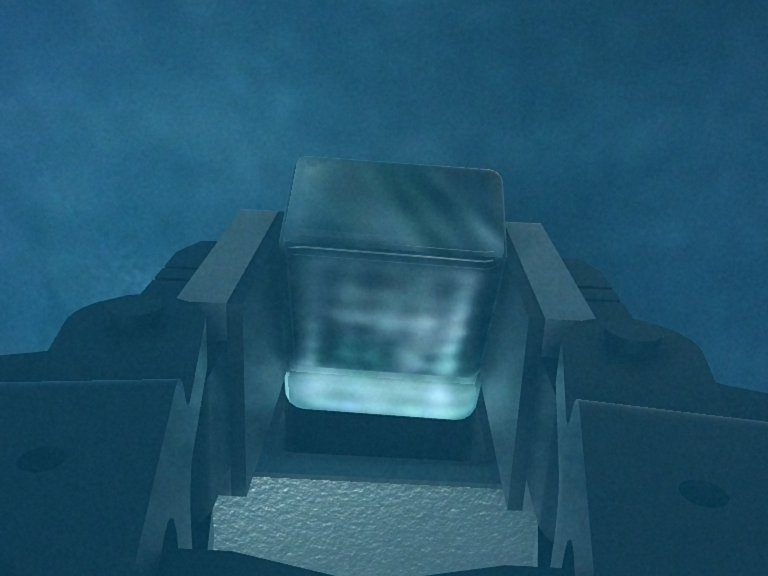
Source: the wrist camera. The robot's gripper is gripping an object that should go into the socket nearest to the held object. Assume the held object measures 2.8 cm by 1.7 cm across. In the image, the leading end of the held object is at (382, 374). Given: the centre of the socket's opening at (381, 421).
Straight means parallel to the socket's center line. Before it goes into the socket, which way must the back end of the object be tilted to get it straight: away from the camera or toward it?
The back end must be tilted 28.6° away from the camera.
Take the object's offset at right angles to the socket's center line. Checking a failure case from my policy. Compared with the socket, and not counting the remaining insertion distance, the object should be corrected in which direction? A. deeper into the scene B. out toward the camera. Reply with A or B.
A
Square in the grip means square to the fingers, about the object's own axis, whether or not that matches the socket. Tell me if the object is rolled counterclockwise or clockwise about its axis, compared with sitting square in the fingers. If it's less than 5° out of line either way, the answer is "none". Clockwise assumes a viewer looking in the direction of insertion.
none
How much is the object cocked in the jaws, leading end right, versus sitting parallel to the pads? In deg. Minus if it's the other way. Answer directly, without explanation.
-1.4
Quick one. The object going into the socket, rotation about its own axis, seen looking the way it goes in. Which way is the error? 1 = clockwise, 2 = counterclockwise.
1
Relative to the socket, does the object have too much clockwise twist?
Yes.
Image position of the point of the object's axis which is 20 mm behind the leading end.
(389, 289)
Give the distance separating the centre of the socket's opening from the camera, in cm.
13.6 cm
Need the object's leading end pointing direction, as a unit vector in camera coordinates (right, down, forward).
[-0.05, 0.65, 0.76]
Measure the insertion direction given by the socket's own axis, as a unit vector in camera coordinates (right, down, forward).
[-0.06, 0.93, 0.35]
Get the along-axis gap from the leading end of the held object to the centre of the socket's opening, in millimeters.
10.5
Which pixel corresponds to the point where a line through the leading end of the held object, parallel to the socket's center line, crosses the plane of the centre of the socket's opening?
(378, 434)
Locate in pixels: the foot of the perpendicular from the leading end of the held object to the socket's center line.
(385, 362)
